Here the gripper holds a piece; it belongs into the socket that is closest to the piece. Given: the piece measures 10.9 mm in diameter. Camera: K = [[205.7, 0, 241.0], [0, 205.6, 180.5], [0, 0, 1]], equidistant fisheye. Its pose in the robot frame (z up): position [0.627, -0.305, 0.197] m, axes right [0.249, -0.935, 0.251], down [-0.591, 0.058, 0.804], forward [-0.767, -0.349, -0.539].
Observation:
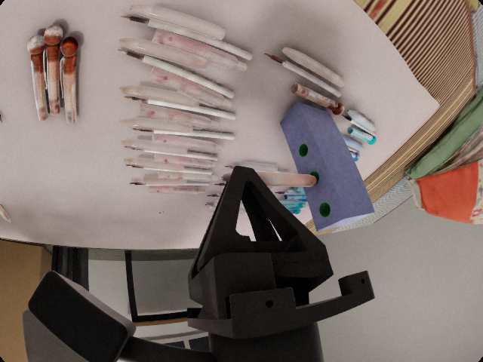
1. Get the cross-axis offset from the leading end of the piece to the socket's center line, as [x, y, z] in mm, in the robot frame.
[0.3, 0.0, -2.9]

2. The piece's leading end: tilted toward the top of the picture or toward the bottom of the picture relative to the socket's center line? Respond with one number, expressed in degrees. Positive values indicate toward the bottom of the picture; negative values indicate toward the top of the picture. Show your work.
Leading end at [313, 180]
50 mm back along its center line: [266, 179]
If it were straight, that would be at [267, 179]
The difference has a component of 0.3 px toward the top of the picture
At about 1.31 px/mm, that's 0.3 / 1.31 = 0.2 mm
Its rear end leans asin(0.2 / 50) = 0° that way
Final answer: 0

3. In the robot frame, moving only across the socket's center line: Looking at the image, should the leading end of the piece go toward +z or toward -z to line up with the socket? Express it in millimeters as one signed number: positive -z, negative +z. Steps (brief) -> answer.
Move toward the bottom of the picture ≈ -2.4 mm, along [-0.62, 0.08, 0.78]
Move further from the camera ≈ 1.5 mm, along [-0.78, 0.11, -0.62]
z: -2.4 × 0.78 + 1.5 × -0.62 = -2.8 mm
Final answer: 2.8

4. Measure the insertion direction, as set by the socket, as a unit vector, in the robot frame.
[-0.14, -0.99, 0.00]

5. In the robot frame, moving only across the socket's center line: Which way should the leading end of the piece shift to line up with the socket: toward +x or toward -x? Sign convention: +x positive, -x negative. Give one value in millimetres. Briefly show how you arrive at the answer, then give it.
Move toward the bottom of the picture ≈ -2.4 mm, along [-0.62, 0.08, 0.78]
Move further from the camera ≈ 1.5 mm, along [-0.78, 0.11, -0.62]
x: -2.4 × -0.62 + 1.5 × -0.78 = 0.3 mm
Final answer: 0.3

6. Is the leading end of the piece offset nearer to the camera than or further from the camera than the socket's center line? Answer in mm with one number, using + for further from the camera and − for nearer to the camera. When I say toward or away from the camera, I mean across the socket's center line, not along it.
-1.5

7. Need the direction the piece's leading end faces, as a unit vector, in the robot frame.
[-0.12, -0.99, 0.02]

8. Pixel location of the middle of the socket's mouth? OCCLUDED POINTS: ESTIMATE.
[313, 178]

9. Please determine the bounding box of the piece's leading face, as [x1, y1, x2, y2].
[309, 175, 316, 185]

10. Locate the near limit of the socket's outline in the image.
[319, 178]

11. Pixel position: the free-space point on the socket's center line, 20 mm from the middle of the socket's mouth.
[298, 177]

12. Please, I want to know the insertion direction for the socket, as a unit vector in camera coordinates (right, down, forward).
[0.89, 0.02, 0.45]

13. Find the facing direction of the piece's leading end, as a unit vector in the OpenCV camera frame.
[0.90, 0.03, 0.43]

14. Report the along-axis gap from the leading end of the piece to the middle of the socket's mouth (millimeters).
2.7 mm

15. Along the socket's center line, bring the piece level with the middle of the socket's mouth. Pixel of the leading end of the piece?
[315, 181]

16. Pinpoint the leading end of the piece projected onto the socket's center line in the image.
[311, 178]
